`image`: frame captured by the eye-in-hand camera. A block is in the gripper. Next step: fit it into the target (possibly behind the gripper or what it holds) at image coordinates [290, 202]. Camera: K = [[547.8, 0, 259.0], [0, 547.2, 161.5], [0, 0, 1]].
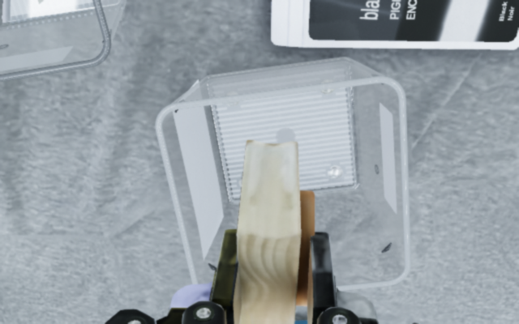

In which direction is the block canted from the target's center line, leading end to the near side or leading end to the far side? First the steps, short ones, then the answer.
Leading end at (270, 190)
50 mm back along its center line: (266, 287)
If it were straight, that would be at (271, 263)
The difference has a component of 25.7 px to the far side
At about 2.5 px/mm, that's 25.7 / 2.5 = 10.3 mm
Its rear end leans asin(10.3 / 50) = 12° that way, so its leading end points to the near side
=> Near side
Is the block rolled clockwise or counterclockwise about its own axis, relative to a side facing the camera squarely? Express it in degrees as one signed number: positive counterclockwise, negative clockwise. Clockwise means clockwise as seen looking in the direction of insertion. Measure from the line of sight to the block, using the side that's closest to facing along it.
+1
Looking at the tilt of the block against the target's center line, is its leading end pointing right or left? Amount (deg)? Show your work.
Leading end at (270, 190)
50 mm back along its center line: (266, 287)
If it were straight, that would be at (271, 263)
The difference has a component of 6.0 px left
At about 3.06 px/mm, that's 6.0 / 3.06 = 2.0 mm
Its rear end leans asin(2.0 / 50) = 2° that way, so its leading end points right
=> Right, 2°
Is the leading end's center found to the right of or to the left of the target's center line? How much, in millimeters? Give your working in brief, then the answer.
Leading end at (270, 190), target at (290, 202)
Gap along the axis ≈ 10.0 mm
Pushed straight in, it lands at (270, 179)
Its miss has a component of 19.1 px left
Scale that way ≈ 2.35 px/mm
Offset = 19.1 / 2.35 = 8.1 mm
=> Left, 8.1 mm
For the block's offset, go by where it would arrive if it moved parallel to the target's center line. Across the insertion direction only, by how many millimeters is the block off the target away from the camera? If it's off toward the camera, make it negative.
-11.2 mm
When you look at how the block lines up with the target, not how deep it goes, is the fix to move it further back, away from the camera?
Yes
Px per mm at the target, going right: 2.3
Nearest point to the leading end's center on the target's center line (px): (291, 213)
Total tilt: 12°
